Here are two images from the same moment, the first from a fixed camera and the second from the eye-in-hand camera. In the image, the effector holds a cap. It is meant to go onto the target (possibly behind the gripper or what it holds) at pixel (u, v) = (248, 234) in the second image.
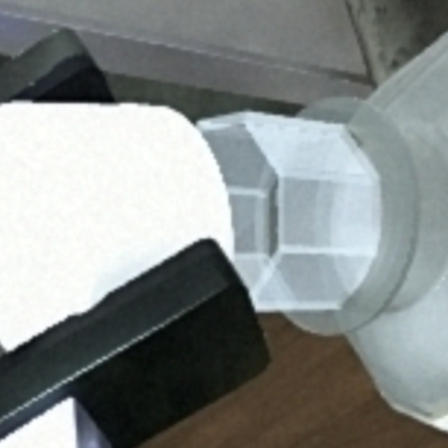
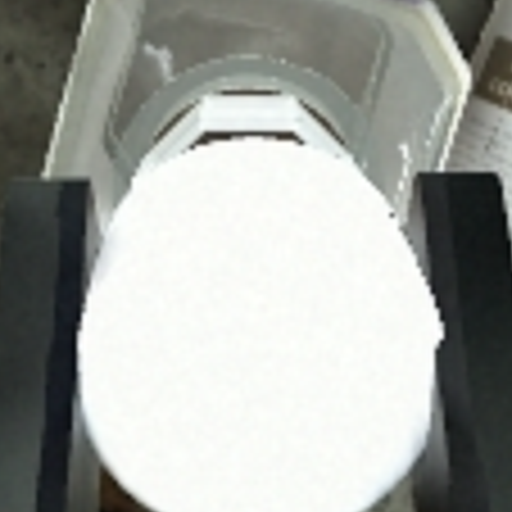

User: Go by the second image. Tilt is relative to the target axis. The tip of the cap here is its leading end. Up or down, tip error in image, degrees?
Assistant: Up 4°

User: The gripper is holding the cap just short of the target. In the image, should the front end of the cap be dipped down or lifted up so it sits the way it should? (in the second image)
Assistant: down
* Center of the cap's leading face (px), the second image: (252,294)
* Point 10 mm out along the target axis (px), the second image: (249,257)
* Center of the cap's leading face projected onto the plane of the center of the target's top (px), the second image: (252,271)
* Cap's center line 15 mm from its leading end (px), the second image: (257,354)

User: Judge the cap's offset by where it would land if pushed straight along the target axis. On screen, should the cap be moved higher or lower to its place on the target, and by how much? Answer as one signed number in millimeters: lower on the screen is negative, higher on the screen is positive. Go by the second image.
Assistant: +4.0 mm

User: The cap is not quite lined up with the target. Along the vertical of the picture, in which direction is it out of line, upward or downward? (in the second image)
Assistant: Downward
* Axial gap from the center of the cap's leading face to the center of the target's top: 8.7 mm
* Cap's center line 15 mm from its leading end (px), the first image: (60,242)
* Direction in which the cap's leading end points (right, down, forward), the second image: [-0.01, -0.22, 0.98]
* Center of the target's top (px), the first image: (222,216)
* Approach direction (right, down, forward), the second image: [0.01, -0.15, 0.99]
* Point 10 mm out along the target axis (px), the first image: (162,212)
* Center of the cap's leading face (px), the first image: (160,239)
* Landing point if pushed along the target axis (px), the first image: (211,241)
